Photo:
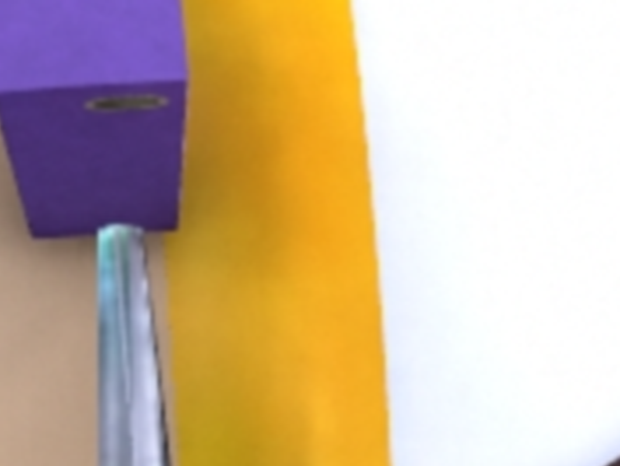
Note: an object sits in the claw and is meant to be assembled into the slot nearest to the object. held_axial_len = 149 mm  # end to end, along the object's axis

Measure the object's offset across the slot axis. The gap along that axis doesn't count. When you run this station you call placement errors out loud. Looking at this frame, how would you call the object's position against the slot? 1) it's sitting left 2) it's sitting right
1
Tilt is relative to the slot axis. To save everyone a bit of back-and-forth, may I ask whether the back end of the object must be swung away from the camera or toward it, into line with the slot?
Toward
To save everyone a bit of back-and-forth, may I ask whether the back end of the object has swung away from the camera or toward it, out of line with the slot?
Away
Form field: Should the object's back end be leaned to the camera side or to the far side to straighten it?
The back end should be leaned 5° to the camera side.
